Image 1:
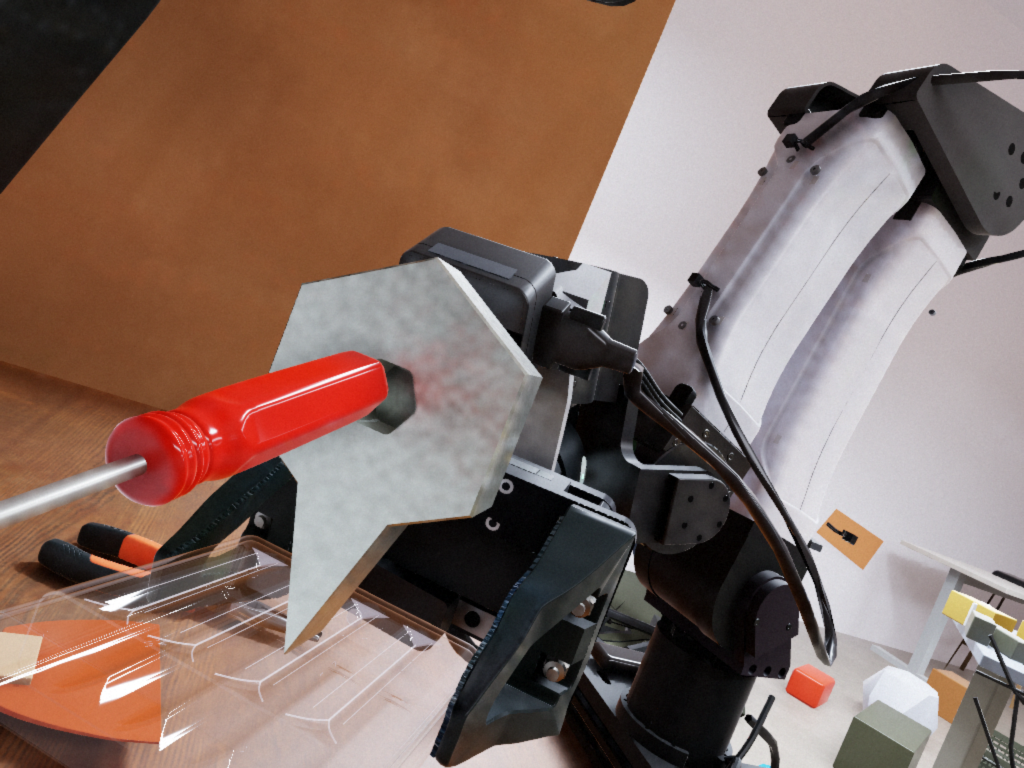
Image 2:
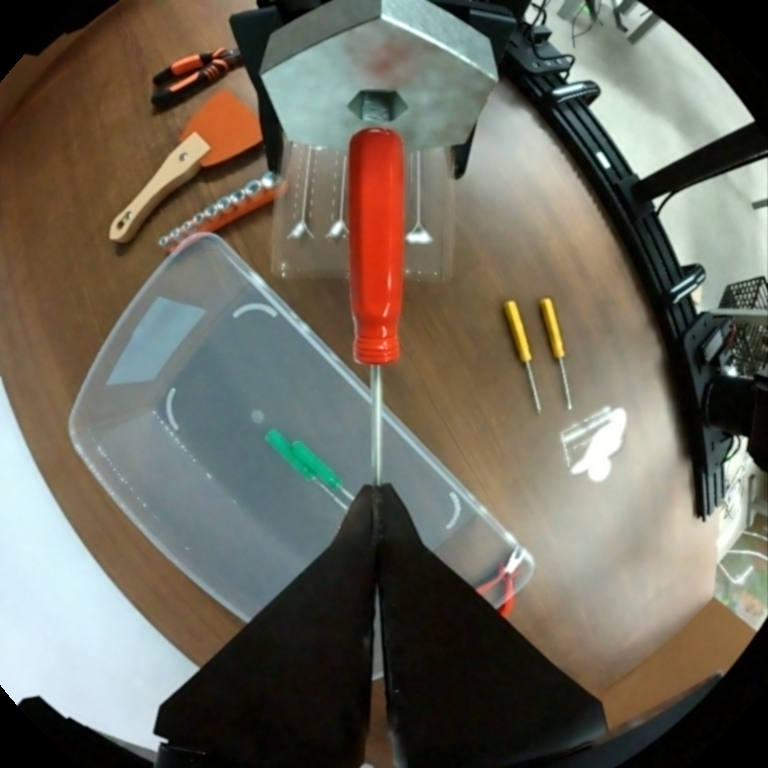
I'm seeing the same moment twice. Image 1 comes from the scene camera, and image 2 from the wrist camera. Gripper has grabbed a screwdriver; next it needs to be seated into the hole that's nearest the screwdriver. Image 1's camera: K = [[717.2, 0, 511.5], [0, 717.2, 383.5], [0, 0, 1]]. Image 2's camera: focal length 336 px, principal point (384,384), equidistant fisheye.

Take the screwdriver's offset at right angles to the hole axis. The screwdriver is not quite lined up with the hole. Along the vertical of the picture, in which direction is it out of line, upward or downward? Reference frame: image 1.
Upward
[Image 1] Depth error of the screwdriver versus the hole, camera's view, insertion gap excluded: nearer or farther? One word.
nearer
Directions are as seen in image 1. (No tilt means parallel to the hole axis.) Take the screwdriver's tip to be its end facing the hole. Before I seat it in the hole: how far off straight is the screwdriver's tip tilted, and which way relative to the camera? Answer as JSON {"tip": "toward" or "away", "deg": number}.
{"tip": "toward", "deg": 3}
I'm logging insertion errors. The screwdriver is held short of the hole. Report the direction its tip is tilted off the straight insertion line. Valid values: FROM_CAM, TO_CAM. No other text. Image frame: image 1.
TO_CAM
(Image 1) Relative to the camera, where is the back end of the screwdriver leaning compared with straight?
Away from the camera
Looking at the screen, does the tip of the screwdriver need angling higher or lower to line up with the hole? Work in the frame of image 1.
Lower
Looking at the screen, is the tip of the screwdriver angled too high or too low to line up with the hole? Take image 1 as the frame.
Too high
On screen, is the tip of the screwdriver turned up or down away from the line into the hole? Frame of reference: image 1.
up
